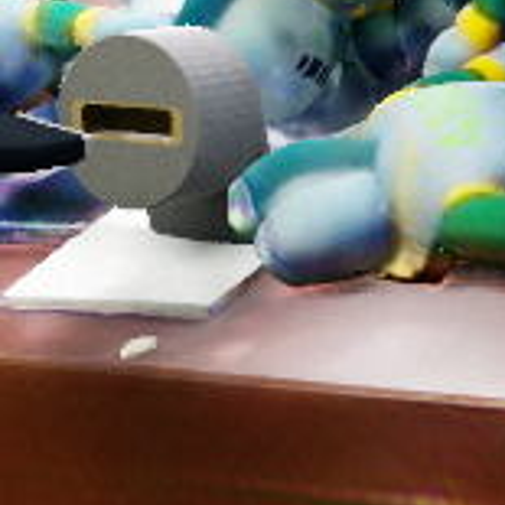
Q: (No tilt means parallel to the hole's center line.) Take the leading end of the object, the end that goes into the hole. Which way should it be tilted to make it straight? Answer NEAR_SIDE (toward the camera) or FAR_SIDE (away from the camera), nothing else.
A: FAR_SIDE
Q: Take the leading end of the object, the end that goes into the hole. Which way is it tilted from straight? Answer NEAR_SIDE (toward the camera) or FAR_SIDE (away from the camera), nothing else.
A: NEAR_SIDE
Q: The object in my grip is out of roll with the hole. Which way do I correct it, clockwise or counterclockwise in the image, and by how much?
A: Counterclockwise, by 8°.
